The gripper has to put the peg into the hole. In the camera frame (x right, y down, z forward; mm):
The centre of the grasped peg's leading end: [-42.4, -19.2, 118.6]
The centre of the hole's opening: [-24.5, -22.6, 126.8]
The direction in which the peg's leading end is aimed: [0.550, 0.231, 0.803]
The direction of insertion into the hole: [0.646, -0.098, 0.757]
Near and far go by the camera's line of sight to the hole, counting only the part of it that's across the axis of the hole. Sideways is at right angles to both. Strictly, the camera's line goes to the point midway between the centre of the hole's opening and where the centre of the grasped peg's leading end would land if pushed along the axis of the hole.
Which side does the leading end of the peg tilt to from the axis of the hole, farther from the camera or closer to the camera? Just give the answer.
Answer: farther
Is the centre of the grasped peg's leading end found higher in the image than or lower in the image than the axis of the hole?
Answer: lower
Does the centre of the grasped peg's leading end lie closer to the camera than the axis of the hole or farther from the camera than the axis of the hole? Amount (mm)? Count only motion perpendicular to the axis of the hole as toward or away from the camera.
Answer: 8.1 mm farther
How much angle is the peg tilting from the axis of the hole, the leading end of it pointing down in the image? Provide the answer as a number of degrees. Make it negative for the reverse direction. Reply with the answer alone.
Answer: 20
